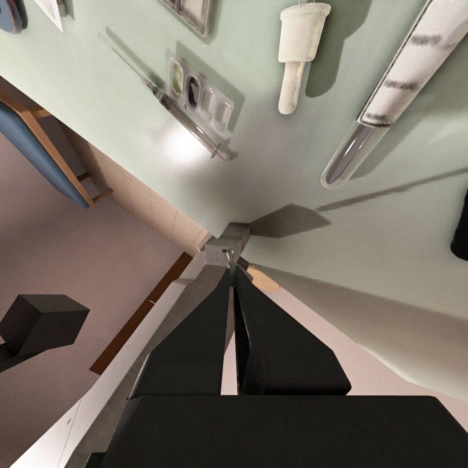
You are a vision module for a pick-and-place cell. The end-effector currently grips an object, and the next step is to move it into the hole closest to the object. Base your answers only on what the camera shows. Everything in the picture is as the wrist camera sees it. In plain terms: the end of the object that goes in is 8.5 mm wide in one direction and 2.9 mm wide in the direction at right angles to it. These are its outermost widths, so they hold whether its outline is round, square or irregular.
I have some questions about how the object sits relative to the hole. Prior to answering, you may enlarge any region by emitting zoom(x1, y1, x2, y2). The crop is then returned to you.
zoom(180, 210, 280, 310)
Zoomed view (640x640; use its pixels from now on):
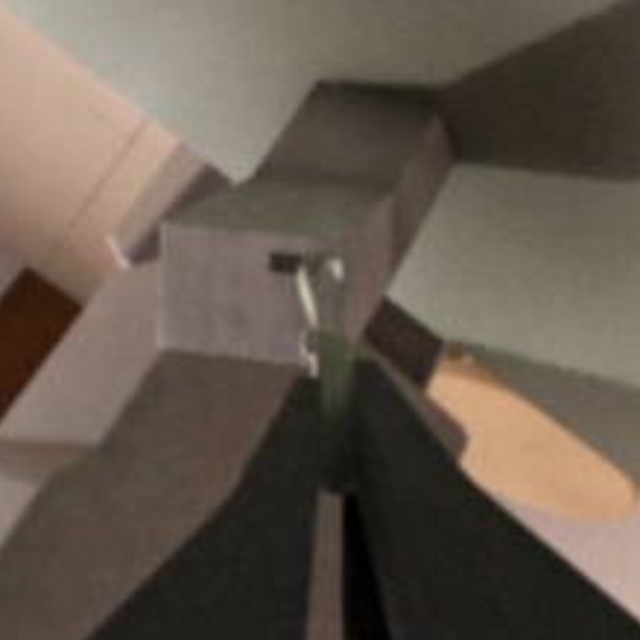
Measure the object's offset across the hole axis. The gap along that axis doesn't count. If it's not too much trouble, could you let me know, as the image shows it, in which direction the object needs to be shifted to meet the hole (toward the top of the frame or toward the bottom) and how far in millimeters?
Toward the bottom of the frame, 2.2 mm
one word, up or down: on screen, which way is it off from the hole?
up
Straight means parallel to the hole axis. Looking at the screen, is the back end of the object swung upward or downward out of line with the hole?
downward
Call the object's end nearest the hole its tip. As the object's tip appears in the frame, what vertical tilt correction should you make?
Tip tilted down
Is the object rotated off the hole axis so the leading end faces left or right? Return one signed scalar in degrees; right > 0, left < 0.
-15
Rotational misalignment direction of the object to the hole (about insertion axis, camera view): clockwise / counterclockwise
clockwise
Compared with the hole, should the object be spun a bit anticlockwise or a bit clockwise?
anticlockwise
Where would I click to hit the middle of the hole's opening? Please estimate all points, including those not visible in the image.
(293, 264)
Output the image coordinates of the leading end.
(323, 257)
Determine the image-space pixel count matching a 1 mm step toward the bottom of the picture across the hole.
5.1
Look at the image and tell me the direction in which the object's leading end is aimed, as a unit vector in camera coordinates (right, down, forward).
[-0.04, -0.18, 0.98]
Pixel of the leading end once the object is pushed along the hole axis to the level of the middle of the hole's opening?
(326, 254)
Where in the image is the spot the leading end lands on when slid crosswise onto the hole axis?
(291, 266)
